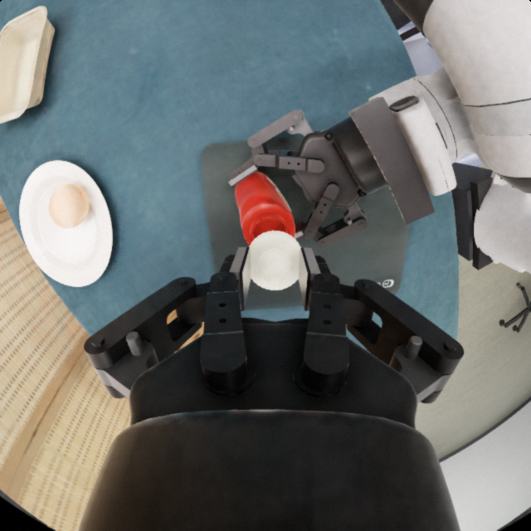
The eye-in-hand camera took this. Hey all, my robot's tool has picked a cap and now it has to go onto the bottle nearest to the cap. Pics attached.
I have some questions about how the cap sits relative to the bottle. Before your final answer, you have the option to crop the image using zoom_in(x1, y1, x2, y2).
zoom_in(210, 200, 320, 310)
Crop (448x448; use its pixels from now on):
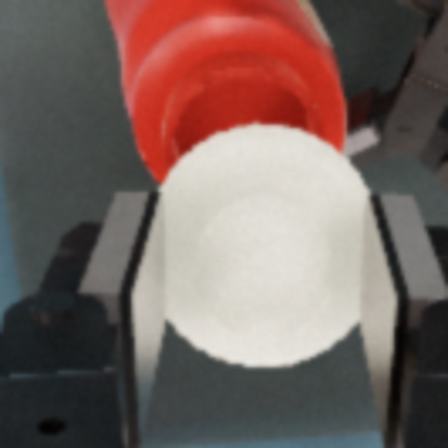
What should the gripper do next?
Tilt the cap's rear end 2° to the right and 14° further from the camera, pivoting on its leading end. Move the cap 0.94 cm nearer to the camera. Then guide it straight on.
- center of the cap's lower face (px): (263, 238)
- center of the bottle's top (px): (244, 144)
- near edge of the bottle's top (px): (229, 66)
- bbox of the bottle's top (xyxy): [163, 66, 324, 219]
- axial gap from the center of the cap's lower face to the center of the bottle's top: 2.19 cm
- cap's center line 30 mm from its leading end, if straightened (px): (280, 323)
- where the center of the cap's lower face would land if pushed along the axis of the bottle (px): (254, 190)
